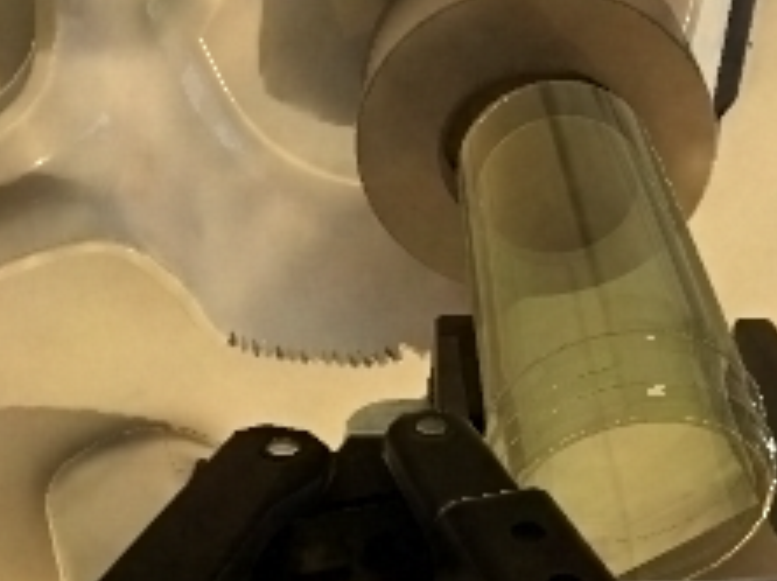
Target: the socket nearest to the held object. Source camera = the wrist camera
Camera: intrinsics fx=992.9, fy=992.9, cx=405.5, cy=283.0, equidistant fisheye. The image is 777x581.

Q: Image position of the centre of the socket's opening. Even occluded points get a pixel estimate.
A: x=537, y=155

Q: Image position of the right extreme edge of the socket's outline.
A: x=637, y=145

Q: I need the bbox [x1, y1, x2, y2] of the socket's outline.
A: [437, 65, 637, 237]

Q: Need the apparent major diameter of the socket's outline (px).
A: 199 px

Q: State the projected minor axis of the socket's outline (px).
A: 171 px

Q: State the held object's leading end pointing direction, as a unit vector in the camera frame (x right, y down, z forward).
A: [0.00, -0.59, 0.81]

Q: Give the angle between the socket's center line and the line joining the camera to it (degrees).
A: 31.0 degrees

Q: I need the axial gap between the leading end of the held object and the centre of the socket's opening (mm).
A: 3.0 mm

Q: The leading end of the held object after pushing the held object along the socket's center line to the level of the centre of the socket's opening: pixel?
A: x=554, y=159

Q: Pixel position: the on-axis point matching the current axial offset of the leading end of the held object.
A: x=538, y=162

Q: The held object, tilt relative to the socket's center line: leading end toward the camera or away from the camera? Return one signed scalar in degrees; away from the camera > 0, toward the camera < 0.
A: +1.3
